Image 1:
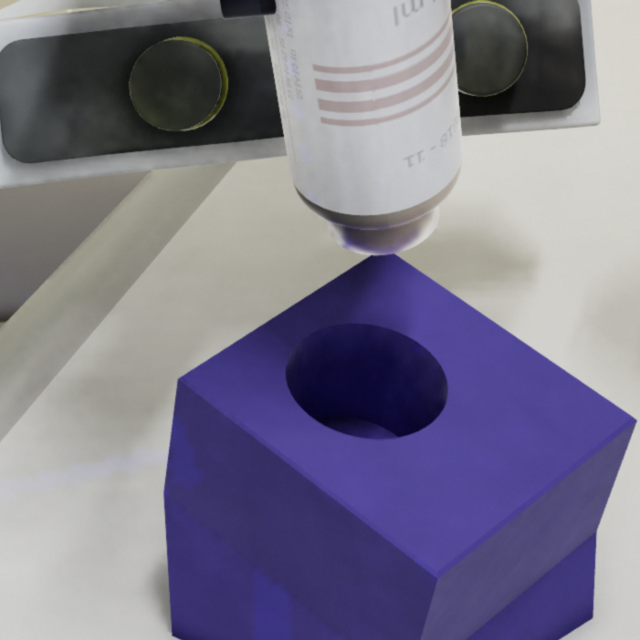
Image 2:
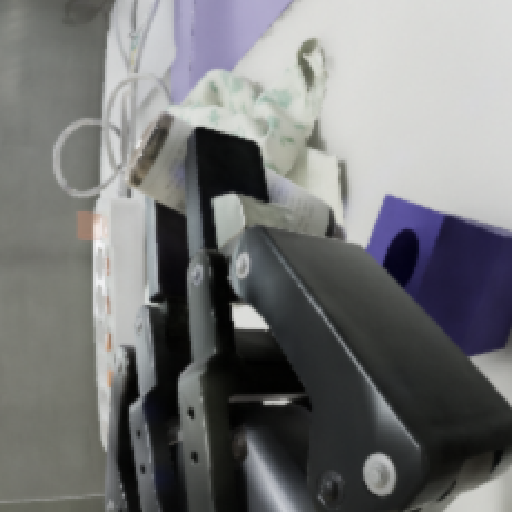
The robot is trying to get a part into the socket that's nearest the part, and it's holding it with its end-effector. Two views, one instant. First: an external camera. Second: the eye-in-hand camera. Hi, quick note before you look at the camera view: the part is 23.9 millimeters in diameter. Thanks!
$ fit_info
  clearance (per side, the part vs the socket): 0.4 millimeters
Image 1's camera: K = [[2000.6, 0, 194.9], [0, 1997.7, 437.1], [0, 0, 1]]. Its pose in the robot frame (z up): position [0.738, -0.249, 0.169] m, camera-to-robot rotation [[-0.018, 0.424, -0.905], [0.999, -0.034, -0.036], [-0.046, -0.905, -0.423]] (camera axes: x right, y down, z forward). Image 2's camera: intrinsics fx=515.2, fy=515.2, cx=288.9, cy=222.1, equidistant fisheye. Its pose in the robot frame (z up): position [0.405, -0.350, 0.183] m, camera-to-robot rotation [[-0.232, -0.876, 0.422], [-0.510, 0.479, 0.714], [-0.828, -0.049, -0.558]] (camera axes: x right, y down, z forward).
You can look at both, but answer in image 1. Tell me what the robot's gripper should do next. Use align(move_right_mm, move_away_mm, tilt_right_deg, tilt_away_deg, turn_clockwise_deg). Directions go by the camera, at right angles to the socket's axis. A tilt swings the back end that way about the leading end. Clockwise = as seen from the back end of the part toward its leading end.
align(2.7, -3.6, 14, 4, 0)
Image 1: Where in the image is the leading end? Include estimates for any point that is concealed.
(383, 217)
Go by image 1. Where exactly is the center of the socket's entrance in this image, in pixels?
(366, 379)
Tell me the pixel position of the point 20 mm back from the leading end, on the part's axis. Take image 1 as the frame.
(369, 105)
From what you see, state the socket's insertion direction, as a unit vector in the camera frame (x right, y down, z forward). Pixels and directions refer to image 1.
[-0.10, 0.69, 0.72]
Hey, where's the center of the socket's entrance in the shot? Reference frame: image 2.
(399, 261)
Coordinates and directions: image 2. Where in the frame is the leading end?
(330, 246)
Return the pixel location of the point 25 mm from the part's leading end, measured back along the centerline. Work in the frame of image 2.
(269, 213)
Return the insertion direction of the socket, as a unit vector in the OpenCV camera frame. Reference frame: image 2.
[0.92, 0.29, 0.26]
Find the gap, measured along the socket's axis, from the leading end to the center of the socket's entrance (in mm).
28.3 mm
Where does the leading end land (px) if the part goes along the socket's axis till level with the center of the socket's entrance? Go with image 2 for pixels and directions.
(402, 268)
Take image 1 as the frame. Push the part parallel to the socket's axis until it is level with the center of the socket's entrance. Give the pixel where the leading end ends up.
(352, 360)
